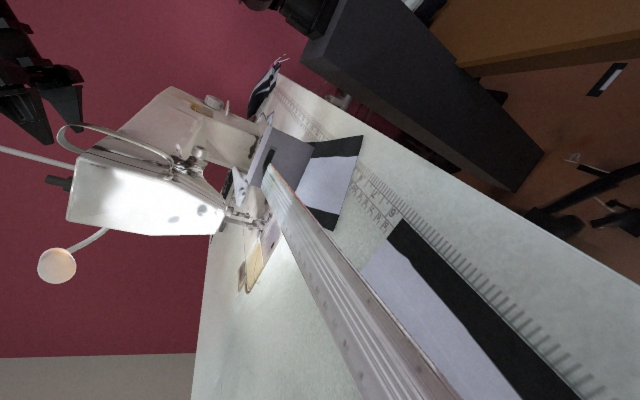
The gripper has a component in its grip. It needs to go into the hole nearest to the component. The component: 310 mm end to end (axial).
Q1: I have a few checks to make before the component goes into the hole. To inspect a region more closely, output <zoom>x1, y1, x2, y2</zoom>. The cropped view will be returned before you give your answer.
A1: <zoom>220, 130, 320, 230</zoom>
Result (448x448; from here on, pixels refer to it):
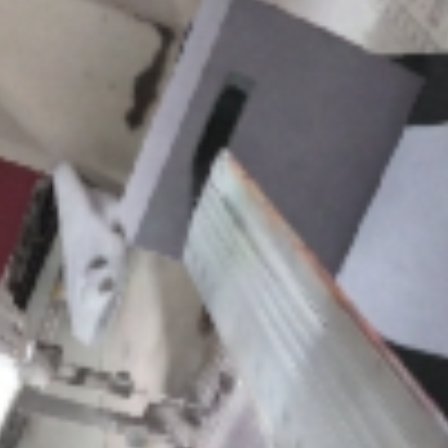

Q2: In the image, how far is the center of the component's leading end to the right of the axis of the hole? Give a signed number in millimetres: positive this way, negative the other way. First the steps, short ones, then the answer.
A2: Leading end at [202, 203], hole at [211, 147]
Gap along the axis ≈ 23.8 mm
Pushed straight in, it lands at [186, 177]
Its miss has a component of 28.5 px to the left
Scale that way ≈ 3.84 px/mm
Offset = 28.5 / 3.84 = 7.4 mm
So: -7.4

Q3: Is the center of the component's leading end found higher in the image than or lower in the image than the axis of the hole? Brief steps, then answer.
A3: Leading end at [202, 203], hole at [211, 147]
Gap along the axis ≈ 23.8 mm
Pushed straight in, it lands at [186, 177]
Its miss has a component of 27.7 px toward the bottom of the picture
Scale that way ≈ 3.71 px/mm
Offset = 27.7 / 3.71 = 7.5 mm
So: lower

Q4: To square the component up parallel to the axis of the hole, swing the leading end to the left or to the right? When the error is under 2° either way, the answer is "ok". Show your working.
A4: Leading end at [202, 203]
50 mm back along its center line: [244, 271]
If it were straight, that would be at [245, 273]
The difference has a component of 1.4 px to the left
At about 4.89 px/mm, that's 1.4 / 4.89 = 0.3 mm
Its rear end leans asin(0.3 / 50) = 0° that way
So: ok
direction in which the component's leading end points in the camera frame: [-0.37, -0.37, 0.85]
